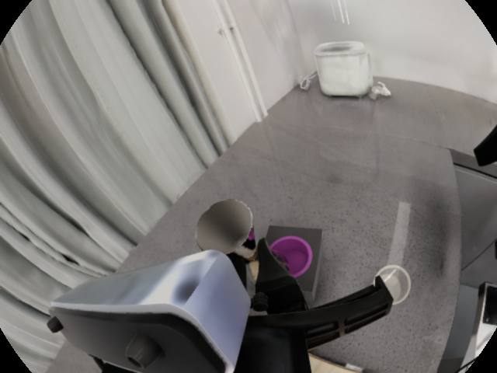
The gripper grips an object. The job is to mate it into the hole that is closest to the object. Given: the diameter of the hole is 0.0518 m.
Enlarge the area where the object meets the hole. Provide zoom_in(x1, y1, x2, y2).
zoom_in(180, 150, 400, 370)
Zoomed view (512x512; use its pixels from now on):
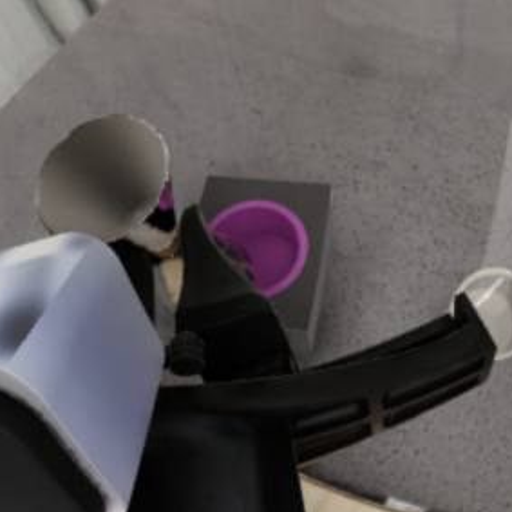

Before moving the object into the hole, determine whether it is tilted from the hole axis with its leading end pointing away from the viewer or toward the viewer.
away

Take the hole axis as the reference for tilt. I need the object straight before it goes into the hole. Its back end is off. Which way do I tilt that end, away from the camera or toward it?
Away from the camera.

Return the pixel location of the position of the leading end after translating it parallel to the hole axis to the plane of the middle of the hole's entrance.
(216, 293)

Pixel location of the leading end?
(205, 276)

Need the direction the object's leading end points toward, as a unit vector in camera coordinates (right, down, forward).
[0.35, 0.59, 0.73]

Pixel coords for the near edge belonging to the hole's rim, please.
(272, 286)

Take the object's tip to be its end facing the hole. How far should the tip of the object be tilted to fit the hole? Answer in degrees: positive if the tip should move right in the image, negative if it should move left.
-4°

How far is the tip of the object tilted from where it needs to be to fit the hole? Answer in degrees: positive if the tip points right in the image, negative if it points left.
+4°

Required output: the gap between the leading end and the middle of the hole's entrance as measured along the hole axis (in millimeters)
25.2

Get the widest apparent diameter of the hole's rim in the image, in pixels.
95

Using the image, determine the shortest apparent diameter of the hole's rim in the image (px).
83

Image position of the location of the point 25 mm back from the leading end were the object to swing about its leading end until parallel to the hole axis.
(192, 256)

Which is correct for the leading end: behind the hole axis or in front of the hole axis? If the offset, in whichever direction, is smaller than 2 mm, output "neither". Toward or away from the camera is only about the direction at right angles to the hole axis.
in front

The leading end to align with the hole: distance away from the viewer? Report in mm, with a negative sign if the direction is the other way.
15.3

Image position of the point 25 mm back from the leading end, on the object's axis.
(190, 263)

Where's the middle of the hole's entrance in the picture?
(252, 247)
